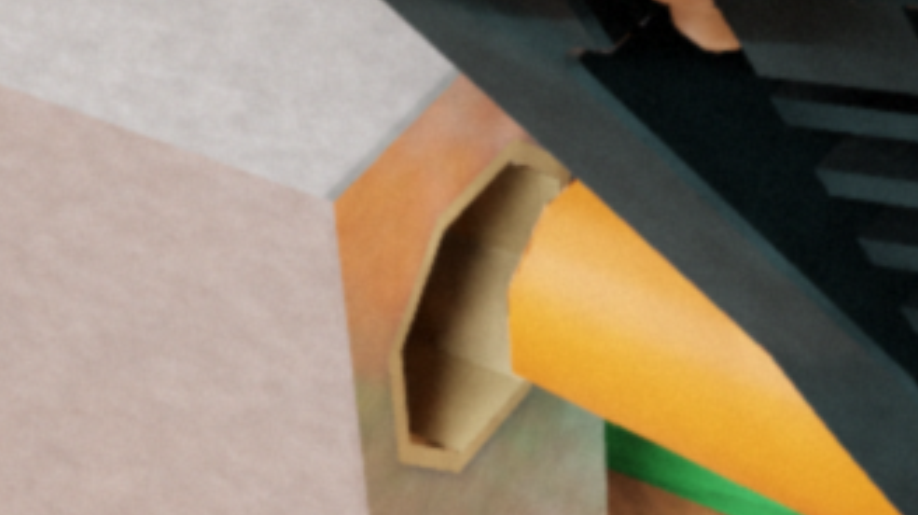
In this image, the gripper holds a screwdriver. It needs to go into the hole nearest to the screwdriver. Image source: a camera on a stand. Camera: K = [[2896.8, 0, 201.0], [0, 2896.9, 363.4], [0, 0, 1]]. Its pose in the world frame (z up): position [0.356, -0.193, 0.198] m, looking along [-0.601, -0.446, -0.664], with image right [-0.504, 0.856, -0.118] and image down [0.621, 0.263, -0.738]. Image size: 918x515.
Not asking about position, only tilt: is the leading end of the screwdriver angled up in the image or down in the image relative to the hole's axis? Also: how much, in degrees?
Up, 5°

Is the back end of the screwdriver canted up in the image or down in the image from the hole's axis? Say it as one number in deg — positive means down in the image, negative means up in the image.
5

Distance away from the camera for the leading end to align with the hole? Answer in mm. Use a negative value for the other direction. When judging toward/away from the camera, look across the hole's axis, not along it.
-8.1

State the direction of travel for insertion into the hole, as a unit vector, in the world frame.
[-0.09, -1.00, 0.00]

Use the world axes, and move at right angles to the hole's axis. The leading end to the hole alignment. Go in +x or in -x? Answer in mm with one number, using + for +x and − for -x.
9.4

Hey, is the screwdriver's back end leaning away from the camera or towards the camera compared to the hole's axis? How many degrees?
Towards, 3°

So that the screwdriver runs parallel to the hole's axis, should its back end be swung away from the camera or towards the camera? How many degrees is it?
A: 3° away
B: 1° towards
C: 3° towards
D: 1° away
A

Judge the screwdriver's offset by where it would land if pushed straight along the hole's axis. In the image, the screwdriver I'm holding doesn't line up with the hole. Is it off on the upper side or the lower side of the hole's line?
upper

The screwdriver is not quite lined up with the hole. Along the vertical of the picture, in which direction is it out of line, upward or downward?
Upward

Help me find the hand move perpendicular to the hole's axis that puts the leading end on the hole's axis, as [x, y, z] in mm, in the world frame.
[9.4, -0.9, 2.2]

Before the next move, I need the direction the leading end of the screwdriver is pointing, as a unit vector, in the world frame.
[-0.19, -0.98, 0.02]
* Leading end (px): [572, 265]
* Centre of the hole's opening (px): [485, 309]
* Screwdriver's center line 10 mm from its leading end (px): [683, 315]
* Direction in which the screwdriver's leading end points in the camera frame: [-0.75, -0.39, 0.54]
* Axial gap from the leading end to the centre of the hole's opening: 1.7 mm
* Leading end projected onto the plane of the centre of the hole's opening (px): [553, 258]
